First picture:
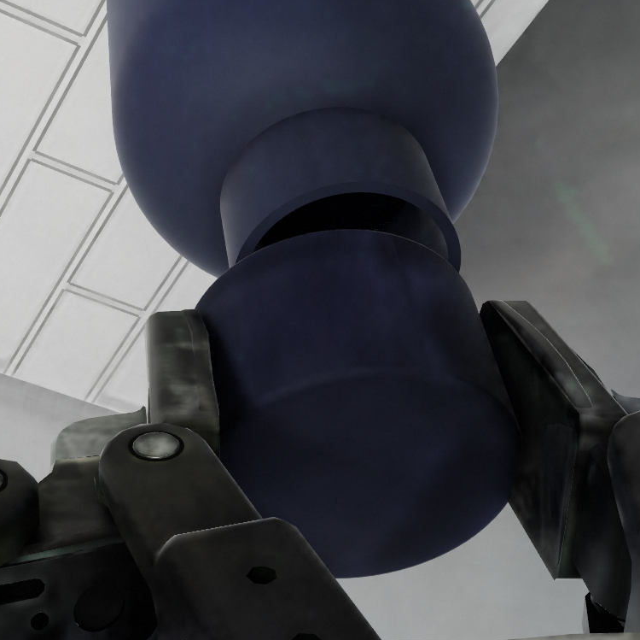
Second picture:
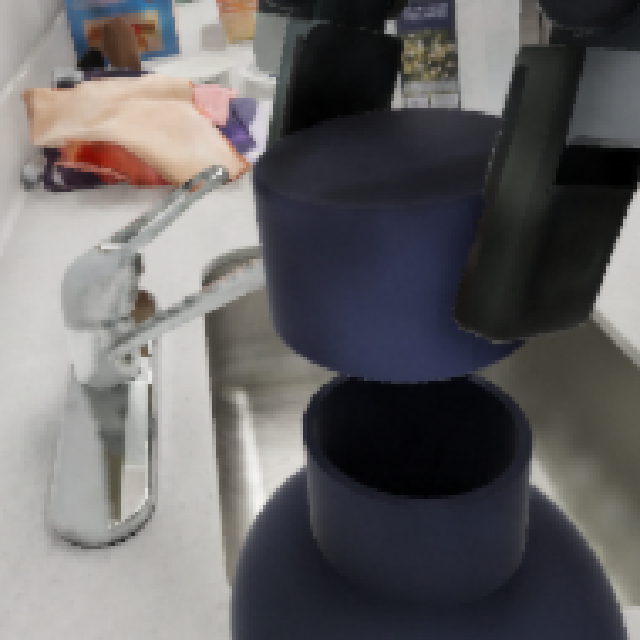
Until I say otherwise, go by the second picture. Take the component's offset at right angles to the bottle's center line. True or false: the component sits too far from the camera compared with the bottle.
True
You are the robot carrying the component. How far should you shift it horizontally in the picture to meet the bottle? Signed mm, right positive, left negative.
+1.7 mm
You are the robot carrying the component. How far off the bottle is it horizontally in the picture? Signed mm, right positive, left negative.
-1.7 mm
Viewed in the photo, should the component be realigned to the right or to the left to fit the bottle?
Right
